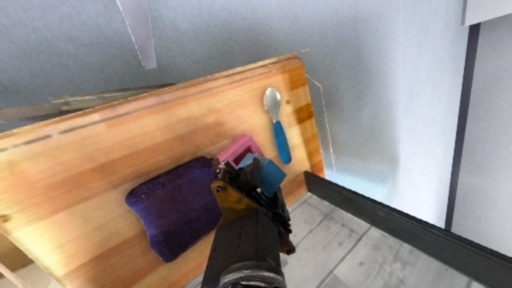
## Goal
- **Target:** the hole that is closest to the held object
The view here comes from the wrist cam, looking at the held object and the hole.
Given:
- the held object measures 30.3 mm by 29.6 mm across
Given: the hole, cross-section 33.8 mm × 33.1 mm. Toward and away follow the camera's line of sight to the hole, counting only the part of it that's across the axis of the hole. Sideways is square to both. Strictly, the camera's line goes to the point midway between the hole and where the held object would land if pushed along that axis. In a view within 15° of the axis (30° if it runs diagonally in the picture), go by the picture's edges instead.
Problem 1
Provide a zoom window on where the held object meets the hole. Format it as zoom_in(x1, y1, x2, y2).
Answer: zoom_in(210, 120, 310, 220)
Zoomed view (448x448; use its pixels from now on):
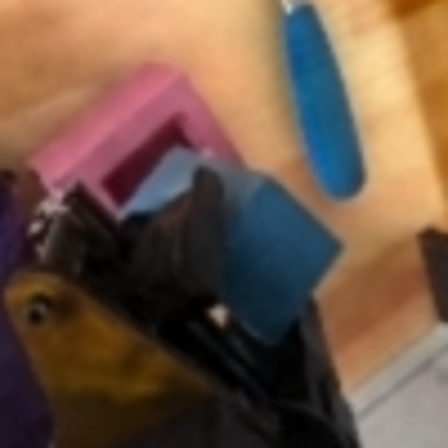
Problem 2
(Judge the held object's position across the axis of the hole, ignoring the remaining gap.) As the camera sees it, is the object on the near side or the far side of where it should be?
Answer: the far side
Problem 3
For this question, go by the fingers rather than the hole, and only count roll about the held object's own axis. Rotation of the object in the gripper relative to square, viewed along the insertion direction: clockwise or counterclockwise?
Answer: Counterclockwise
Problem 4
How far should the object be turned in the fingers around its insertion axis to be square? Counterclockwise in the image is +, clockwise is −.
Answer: -6°
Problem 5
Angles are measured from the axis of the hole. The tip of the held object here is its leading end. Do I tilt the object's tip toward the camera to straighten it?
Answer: Yes.
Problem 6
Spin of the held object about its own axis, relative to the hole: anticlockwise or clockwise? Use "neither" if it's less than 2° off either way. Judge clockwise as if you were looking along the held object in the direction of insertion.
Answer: Anticlockwise
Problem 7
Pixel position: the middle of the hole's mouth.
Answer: (169, 183)
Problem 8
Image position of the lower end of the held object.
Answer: (177, 210)
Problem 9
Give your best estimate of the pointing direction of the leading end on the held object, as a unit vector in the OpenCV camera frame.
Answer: [-0.40, -0.07, 0.91]
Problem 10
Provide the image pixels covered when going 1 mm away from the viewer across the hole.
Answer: 2.8
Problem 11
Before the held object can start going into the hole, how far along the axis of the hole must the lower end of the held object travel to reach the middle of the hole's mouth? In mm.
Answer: Unclear from this far: probably 0 to 12 mm. A closer look would help.
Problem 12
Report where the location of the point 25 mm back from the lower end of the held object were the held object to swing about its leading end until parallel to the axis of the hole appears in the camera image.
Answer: (218, 235)
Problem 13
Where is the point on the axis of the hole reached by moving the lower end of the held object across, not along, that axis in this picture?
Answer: (176, 187)
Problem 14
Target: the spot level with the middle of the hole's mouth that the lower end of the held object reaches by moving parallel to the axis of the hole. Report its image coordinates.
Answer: (170, 206)
